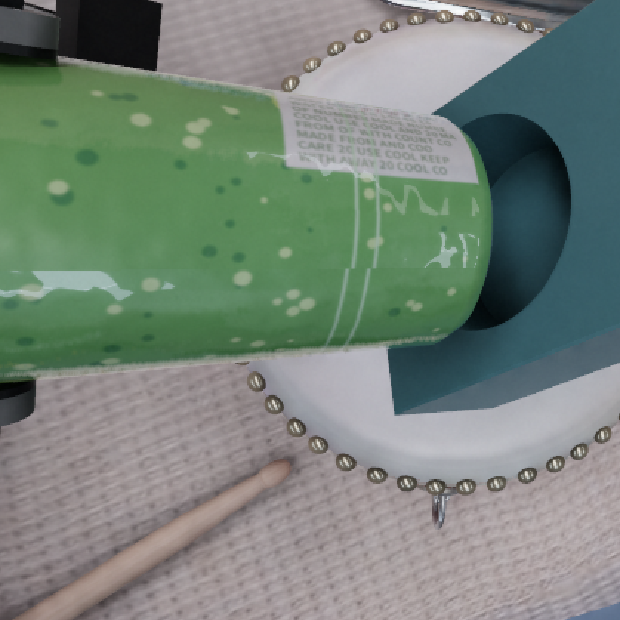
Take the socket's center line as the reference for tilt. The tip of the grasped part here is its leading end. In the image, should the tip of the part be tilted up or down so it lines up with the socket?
down
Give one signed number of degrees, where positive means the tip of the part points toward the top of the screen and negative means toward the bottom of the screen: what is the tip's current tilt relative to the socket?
13
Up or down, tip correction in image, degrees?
Down 13°
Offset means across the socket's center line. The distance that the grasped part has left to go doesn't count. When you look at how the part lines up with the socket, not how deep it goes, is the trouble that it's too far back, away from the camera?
No
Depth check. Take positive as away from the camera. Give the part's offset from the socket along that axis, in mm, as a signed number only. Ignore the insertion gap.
-3
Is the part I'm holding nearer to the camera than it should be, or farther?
It's nearer than it should be.
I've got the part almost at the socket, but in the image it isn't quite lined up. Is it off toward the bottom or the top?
bottom
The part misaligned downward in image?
Yes
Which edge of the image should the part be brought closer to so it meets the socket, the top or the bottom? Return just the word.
top
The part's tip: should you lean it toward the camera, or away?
away
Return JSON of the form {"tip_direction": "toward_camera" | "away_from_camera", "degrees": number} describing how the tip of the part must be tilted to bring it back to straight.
{"tip_direction": "away_from_camera", "degrees": 17}
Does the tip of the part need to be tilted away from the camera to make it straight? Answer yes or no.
yes
